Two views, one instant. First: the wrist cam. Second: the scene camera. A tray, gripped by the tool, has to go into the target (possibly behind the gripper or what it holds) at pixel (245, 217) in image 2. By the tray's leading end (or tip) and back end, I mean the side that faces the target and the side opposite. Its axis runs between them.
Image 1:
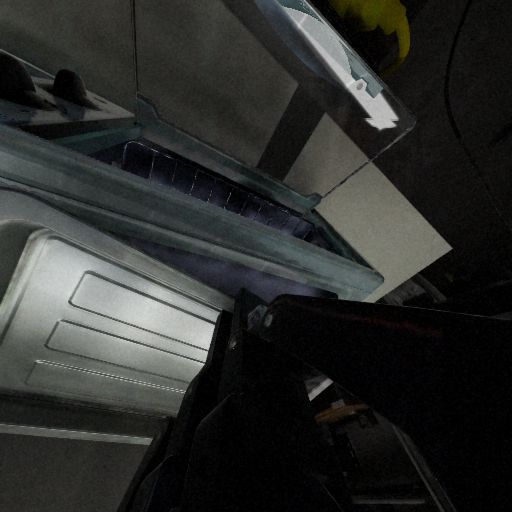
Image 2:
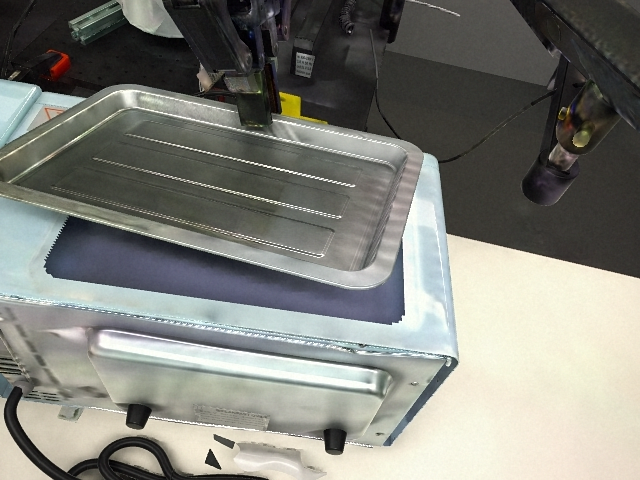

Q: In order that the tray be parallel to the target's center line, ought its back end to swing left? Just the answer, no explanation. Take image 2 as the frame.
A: no
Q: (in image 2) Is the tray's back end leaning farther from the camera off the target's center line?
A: yes
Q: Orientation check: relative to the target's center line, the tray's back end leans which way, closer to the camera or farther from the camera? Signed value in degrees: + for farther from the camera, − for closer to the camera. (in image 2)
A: 14
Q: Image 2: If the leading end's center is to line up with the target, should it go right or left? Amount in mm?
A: 17.4 mm right
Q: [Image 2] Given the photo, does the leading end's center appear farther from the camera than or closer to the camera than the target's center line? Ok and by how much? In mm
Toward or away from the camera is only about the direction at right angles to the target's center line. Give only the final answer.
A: 2.2 mm closer
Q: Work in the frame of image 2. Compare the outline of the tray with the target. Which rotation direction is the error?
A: Clockwise
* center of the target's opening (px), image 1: (211, 318)
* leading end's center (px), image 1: (184, 366)
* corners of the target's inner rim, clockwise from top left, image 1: (42, 208), (344, 294), (272, 357), (63, 344)
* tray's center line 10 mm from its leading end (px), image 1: (181, 381)
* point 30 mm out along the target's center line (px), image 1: (209, 352)
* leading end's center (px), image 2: (217, 177)
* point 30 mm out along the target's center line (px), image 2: (246, 186)
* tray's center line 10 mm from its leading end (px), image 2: (216, 163)
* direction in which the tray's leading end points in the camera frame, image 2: [-0.08, 0.78, 0.62]
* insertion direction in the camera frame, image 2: [-0.14, 0.61, 0.78]
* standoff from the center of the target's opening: 38.8 mm
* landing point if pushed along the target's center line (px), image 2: (218, 219)
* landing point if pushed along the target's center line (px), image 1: (190, 318)
